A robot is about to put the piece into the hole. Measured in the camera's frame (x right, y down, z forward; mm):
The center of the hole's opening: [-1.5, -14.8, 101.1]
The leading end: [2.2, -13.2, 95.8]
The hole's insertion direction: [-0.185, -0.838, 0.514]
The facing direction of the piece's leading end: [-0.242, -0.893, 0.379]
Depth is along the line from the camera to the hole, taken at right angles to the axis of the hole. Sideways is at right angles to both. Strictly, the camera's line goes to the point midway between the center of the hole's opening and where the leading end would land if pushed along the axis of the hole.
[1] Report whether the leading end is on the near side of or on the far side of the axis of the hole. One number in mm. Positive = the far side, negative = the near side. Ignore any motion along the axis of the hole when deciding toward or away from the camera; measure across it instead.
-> -3.3
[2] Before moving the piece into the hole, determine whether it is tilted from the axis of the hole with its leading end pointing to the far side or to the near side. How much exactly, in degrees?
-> near side, 9°
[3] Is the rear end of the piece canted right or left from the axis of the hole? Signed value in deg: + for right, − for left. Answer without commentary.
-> 2
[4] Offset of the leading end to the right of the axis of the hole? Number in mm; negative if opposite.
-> 3.4
